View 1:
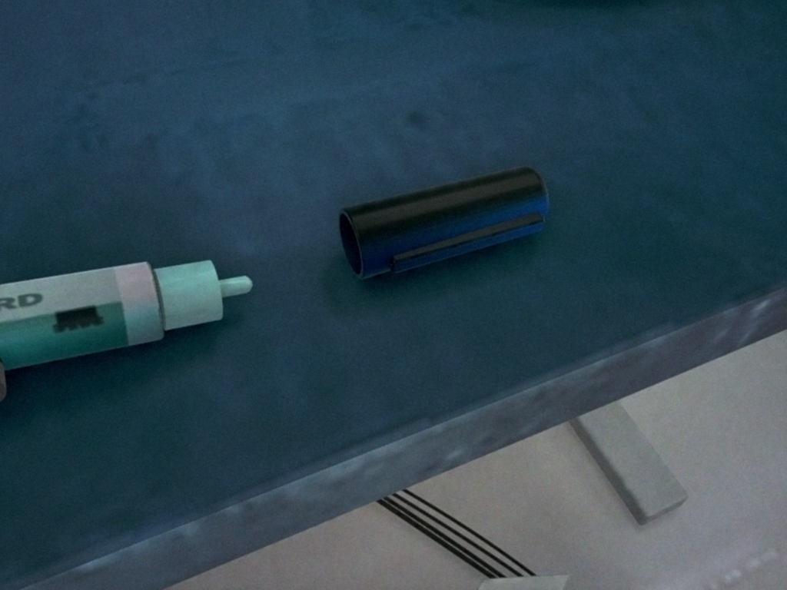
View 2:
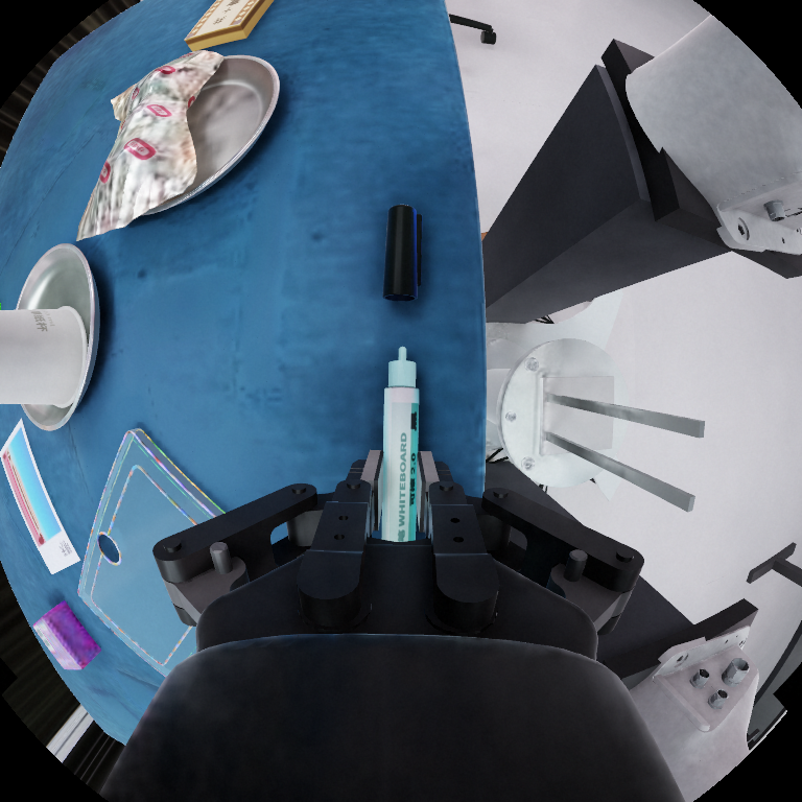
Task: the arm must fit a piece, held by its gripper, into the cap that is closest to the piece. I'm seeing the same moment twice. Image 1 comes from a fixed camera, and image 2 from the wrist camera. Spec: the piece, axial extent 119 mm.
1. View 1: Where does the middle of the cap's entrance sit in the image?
(350, 244)
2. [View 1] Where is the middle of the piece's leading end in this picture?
(252, 283)
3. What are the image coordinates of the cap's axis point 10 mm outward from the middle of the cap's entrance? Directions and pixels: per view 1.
(306, 256)
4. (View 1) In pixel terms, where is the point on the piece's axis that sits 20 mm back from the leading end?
(154, 300)
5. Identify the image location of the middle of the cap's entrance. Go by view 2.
(400, 297)
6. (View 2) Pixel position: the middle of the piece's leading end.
(402, 346)
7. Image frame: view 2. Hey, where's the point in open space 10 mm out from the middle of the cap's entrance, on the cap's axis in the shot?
(399, 318)
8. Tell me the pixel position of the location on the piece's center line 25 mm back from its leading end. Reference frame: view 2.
(401, 399)
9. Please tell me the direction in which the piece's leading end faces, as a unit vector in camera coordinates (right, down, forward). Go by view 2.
[0.02, -1.00, 0.06]
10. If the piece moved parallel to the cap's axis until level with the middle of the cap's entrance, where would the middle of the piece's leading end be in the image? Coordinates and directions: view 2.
(403, 298)
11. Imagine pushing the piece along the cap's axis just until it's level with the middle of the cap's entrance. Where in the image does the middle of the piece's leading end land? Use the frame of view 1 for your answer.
(353, 254)
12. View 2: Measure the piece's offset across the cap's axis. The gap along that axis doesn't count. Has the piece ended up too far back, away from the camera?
Yes
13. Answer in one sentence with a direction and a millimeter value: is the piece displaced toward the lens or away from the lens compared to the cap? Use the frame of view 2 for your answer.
It is displaced 1.7 mm away from the lens.
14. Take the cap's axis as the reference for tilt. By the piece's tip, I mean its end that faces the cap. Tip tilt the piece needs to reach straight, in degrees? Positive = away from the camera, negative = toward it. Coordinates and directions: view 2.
-9°
